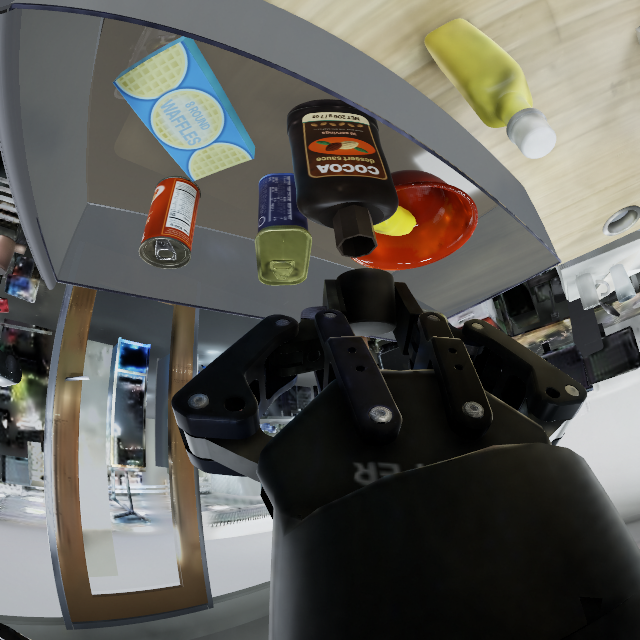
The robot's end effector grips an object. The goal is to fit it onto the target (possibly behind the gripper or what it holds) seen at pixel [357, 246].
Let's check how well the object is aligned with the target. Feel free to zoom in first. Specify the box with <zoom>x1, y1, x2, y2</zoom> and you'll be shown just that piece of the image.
<zoom>220, 140, 450, 370</zoom>
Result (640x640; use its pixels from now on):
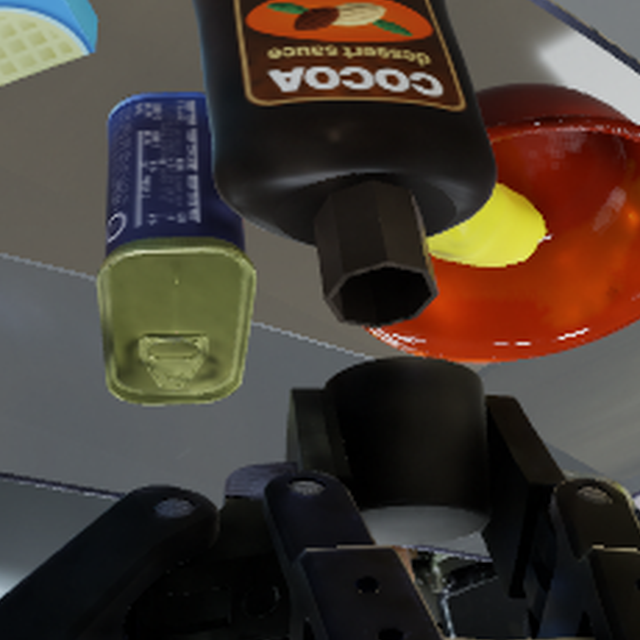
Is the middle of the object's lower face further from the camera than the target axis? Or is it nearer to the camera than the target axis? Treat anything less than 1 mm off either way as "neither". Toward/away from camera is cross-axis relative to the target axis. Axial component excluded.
nearer
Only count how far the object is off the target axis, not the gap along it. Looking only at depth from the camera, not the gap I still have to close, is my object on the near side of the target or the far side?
It's on the near side.
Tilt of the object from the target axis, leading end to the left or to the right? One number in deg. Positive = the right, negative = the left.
7
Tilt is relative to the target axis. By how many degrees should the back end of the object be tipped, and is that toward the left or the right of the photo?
7°, toward the right.
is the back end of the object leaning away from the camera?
yes
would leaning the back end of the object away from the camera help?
no
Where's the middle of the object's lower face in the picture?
(402, 390)
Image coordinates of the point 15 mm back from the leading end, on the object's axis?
(405, 466)
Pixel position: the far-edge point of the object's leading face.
(408, 419)
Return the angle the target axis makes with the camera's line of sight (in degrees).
56
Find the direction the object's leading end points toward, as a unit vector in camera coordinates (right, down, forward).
[0.01, -0.96, 0.28]
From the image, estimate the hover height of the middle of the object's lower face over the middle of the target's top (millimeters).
32.4
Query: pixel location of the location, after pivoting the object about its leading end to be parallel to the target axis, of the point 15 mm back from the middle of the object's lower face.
(414, 462)
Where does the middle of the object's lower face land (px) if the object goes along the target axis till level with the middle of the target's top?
(378, 253)
